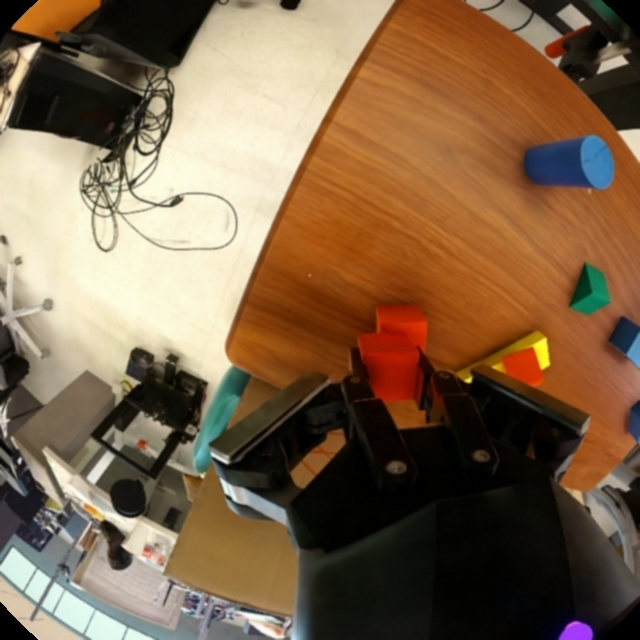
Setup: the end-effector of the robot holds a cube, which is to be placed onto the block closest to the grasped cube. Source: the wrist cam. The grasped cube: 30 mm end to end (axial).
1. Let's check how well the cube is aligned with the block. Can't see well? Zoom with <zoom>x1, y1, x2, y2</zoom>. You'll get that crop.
<zoom>320, 250, 480, 410</zoom>
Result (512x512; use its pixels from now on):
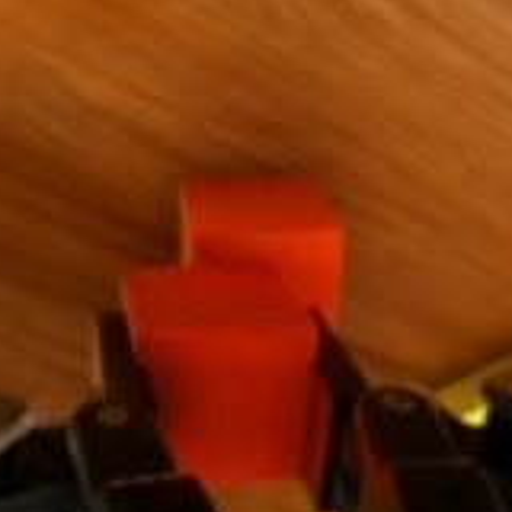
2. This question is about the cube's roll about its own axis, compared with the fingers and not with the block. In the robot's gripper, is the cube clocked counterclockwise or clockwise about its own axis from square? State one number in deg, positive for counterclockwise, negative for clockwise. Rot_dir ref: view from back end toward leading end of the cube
2
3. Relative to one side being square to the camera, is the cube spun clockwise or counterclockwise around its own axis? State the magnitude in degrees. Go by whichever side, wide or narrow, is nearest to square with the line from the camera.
Clockwise, 19 deg
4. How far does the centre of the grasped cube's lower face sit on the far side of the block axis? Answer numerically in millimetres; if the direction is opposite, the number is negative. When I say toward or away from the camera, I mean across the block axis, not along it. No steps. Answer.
1.3
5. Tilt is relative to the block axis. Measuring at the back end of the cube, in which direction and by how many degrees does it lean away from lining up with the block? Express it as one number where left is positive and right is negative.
-5°
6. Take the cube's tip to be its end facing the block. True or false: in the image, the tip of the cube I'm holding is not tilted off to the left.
False
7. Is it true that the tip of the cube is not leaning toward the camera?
Yes
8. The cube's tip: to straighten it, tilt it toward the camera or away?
Toward, by 4°.
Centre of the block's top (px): [266, 302]
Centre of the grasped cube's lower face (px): [198, 334]
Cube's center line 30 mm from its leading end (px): [226, 411]
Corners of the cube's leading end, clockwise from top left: [121, 267], [276, 259], [269, 396], [123, 405]
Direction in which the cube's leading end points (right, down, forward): [0.04, -0.30, 0.95]
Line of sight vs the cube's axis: 26 deg
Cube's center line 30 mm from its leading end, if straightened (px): [214, 426]
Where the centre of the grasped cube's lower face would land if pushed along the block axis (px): [197, 327]
